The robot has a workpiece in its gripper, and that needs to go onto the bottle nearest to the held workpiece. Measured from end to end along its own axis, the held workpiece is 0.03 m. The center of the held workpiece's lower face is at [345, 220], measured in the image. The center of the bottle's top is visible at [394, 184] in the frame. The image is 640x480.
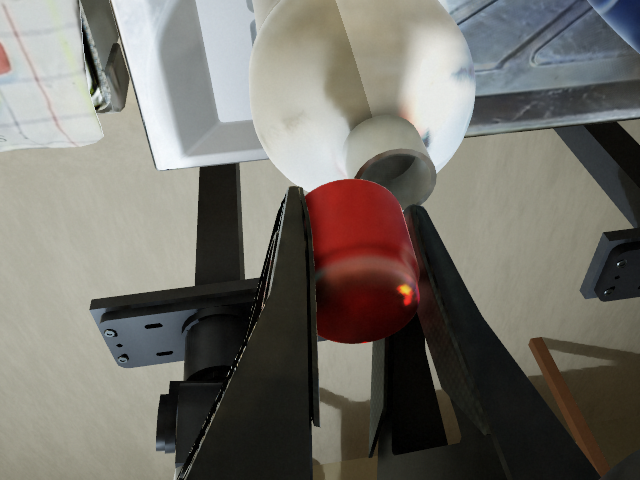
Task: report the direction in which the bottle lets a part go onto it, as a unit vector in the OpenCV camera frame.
[-0.13, -0.68, 0.73]
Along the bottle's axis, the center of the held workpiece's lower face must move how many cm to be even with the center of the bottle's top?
0.83 cm
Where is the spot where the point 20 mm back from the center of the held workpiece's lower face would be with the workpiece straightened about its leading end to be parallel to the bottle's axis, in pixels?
[360, 277]
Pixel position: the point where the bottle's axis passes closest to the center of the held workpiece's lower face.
[402, 205]
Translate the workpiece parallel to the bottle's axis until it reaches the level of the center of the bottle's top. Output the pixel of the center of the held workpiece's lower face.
[340, 199]
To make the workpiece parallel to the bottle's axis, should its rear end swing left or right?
Right
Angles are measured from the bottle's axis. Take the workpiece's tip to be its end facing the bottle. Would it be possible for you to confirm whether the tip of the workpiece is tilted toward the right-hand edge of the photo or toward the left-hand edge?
It is tilted toward the right-hand edge.
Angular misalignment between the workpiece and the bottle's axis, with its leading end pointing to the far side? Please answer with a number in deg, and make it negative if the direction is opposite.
0
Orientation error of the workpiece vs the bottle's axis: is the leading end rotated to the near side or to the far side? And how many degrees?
0 deg
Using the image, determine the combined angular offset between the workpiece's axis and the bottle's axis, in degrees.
3
